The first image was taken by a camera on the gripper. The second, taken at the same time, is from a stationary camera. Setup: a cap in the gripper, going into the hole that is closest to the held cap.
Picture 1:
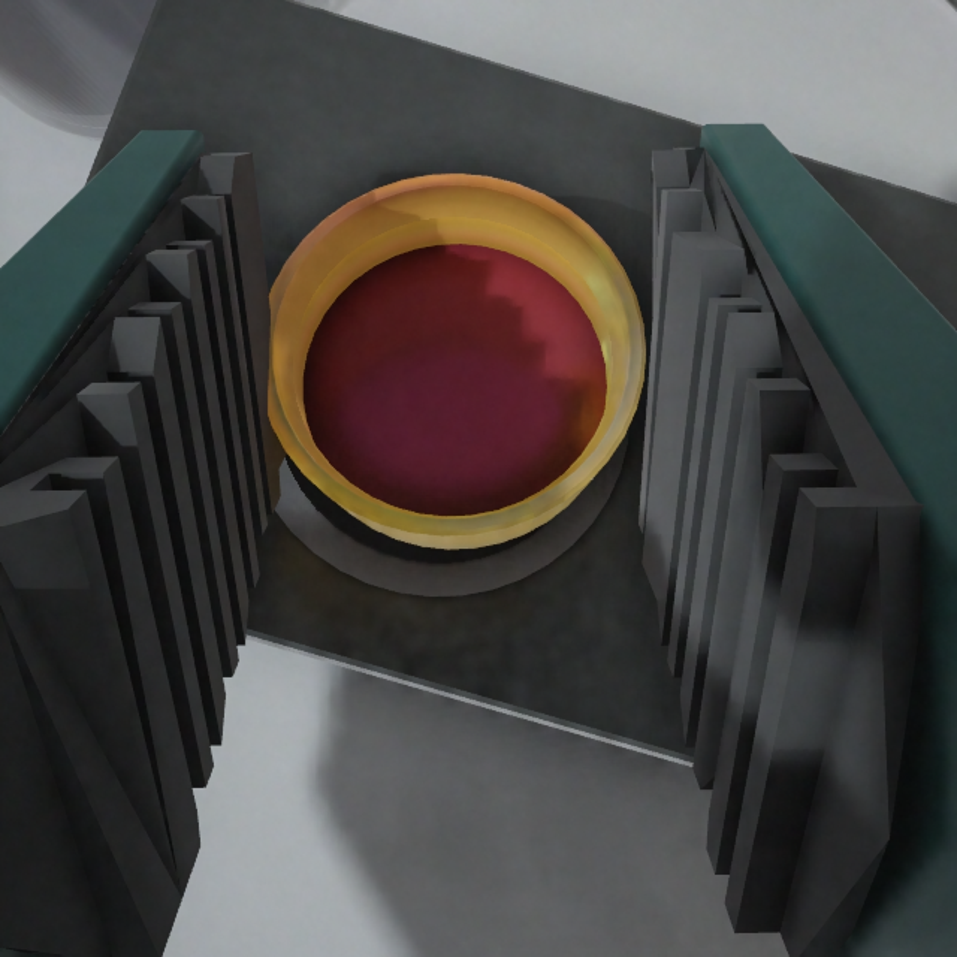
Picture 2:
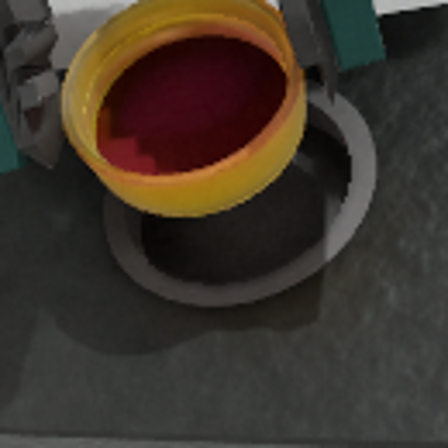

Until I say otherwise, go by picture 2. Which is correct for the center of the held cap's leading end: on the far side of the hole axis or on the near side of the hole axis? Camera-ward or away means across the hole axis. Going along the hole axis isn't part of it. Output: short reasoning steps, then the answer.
Picture 2: leading end at [195, 128], hole at [231, 184]
Picture 1: leading end at [455, 395], hole at [439, 402]
Let g be the gap along the axis, d the offset away from picture 2's camera, and s the offset to the right in picture 2
s ≈ -0.2 mm
In picture 2 it looks 7.7 mm out along the axis: 0.61 g + 0.8 d = 7.7
In picture 1 it looks 0.8 mm out along the axis: 0.27 g - 0.87 d - 0.41 s = 0.8
Solving: g = 9.7 mm, d = 2.2 mm
Final answer: Far side

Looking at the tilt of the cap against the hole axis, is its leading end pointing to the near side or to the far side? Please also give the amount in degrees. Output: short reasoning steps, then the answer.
Leading end at [195, 128]
10 mm back along its center line: [176, 80]
If it were straight, that would be at [166, 79]
The difference has a component of 6.1 px to the near side
At about 6.5 px/mm, that's 6.1 / 6.5 = 0.9 mm
Its back end leans asin(0.9 / 10) = 5° that way, so its leading end points to the far side
Final answer: Far side, 5°

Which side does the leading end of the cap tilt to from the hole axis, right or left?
Left
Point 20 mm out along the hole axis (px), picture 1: [455, 325]
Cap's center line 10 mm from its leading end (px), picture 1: [451, 345]
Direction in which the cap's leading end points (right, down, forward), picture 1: [0.01, 0.27, 0.96]
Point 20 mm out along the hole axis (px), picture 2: [174, 89]
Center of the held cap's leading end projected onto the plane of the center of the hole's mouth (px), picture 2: [222, 172]
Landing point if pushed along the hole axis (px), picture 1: [447, 426]

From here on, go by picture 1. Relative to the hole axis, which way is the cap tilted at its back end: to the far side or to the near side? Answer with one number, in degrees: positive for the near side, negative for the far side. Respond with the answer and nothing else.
-3

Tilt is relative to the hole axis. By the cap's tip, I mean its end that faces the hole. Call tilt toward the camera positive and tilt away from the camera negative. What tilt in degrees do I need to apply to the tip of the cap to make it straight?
-3°
